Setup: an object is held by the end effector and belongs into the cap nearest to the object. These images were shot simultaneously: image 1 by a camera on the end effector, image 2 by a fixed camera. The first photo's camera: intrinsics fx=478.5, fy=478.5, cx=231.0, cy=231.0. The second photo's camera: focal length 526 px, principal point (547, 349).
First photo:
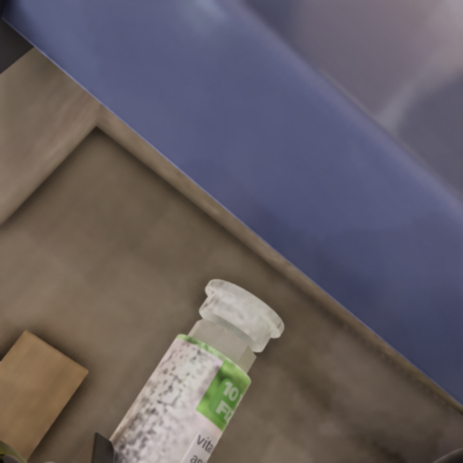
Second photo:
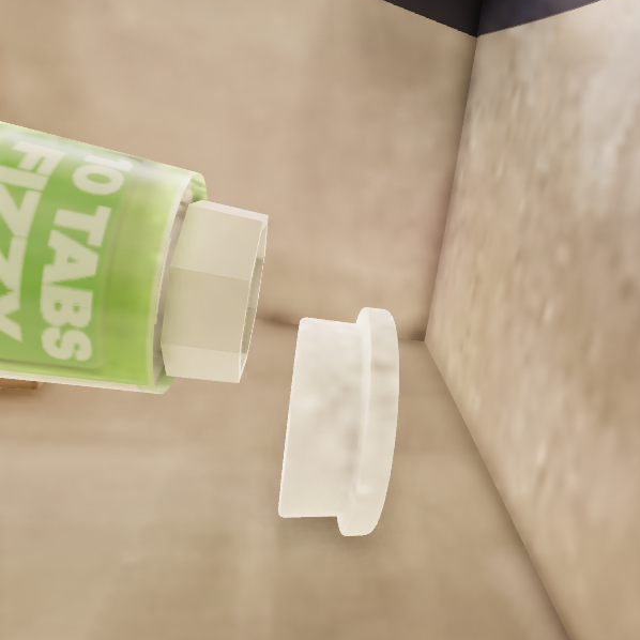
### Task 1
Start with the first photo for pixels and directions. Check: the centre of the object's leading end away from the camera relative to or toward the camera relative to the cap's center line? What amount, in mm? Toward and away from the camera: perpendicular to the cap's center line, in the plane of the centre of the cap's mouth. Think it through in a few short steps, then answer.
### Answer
The first photo: leading end at (226, 338), cap at (230, 331)
The second photo: leading end at (254, 297), cap at (290, 414)
Let g be the gap along the axis, d the offset away from the first photo's camera, and s the offset to the right in the first photo
s ≈ 0.3 mm
In the first photo it looks 2.8 mm out along the axis: 0.98 g + 0.2 d = 2.8
In the second photo it looks -16.0 mm across the axis (down is positive): 0.98 d + 0.2 s = -16.0
Solving: g = 6.2 mm, d = -16.4 mm
Answer: toward, 16.4 mm
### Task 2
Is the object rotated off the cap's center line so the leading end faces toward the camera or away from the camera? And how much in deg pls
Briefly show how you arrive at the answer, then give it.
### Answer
If it were straight, the object would be seen about 80° from end-on
It's seen about 77° from end-on
Its tail end leans 80 - 77 = 3° toward the camera, so its leading end points away from the camera
Answer: away, 3°
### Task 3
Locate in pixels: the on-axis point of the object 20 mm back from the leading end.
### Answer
(194, 390)
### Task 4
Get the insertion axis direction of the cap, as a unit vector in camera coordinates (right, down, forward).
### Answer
[0.53, -0.77, 0.36]
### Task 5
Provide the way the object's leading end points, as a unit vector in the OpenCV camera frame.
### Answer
[0.52, -0.75, 0.41]
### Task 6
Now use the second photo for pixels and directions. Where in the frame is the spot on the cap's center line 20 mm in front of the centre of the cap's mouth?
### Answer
(120, 408)
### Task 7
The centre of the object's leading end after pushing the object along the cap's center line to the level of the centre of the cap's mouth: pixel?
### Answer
(302, 303)
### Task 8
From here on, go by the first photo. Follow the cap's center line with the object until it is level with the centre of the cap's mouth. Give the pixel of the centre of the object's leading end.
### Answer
(235, 323)
